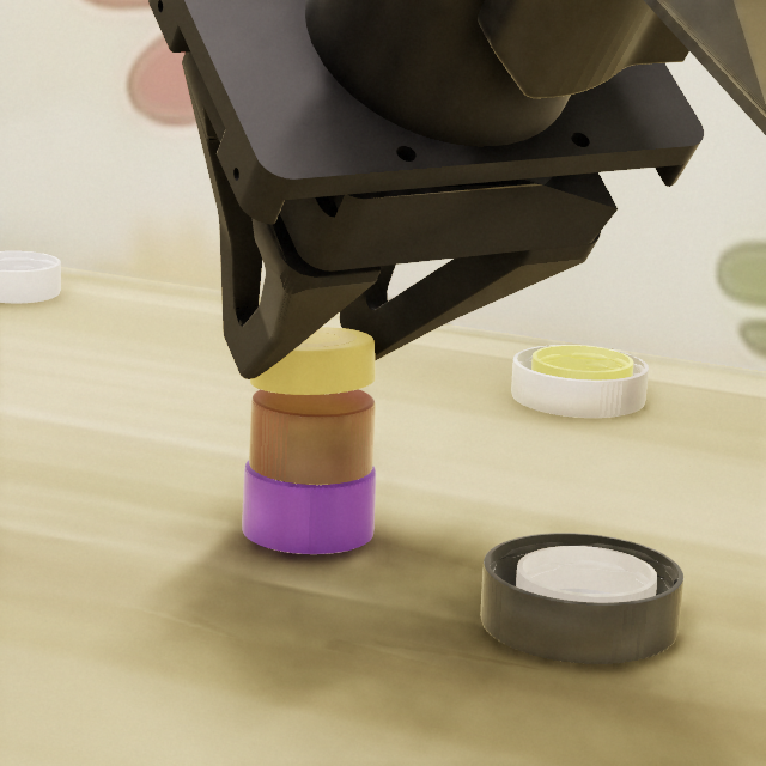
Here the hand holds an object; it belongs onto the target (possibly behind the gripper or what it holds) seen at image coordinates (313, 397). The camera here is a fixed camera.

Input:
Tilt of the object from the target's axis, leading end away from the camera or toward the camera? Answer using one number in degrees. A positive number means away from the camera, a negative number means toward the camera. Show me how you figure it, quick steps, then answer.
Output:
If it were straight, the object would be seen about 74° from end-on
It's seen about 77° from end-on
Its rear end leans 77 - 74 = 3° away from the camera, so its leading end points toward the camera
Answer: -3
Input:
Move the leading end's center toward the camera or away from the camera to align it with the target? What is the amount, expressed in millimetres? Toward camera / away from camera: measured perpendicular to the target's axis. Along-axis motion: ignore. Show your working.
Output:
Leading end at x=312, y=381, target at x=313, y=397
Gap along the axis ≈ 4.3 mm
Pushed straight on, it lands at x=312, y=398
Its miss has a component of 1.1 px toward the camera
Scale that way ≈ 1.21 px/mm
Offset = 1.1 / 1.21 = 0.9 mm
Answer: away, 0.9 mm
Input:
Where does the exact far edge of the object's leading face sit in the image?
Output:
x=313, y=367
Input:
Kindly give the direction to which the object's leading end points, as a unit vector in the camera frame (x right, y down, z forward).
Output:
[0.02, 0.98, 0.22]
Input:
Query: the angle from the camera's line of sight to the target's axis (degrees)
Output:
73°
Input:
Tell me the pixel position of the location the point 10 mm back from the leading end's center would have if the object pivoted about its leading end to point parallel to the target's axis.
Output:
x=314, y=339
